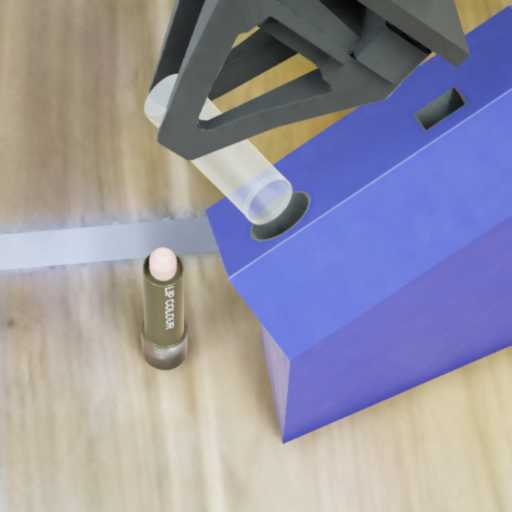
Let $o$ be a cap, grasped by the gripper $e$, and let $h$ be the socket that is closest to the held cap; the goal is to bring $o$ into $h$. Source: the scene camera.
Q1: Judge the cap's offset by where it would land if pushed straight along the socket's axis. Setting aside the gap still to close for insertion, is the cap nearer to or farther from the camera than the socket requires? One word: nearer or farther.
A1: nearer

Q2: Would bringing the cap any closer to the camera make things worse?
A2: Yes

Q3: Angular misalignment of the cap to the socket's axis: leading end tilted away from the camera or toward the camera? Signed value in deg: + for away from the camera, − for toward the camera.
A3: 8.6

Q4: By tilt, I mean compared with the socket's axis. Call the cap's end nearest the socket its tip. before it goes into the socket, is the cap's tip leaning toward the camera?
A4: no

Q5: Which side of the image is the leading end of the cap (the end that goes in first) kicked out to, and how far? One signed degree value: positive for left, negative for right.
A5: -6.8°

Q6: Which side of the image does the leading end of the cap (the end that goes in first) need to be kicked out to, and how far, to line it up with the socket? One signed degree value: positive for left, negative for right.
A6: 6.8°
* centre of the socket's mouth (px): x=280, y=215
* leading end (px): x=270, y=201
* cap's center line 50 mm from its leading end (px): x=181, y=111
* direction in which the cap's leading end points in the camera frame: [0.59, 0.58, 0.56]
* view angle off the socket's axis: 64.9°
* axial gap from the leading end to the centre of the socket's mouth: 9.3 mm
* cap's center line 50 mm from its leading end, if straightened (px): x=190, y=92
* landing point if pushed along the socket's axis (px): x=284, y=221
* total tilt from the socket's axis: 11.0°
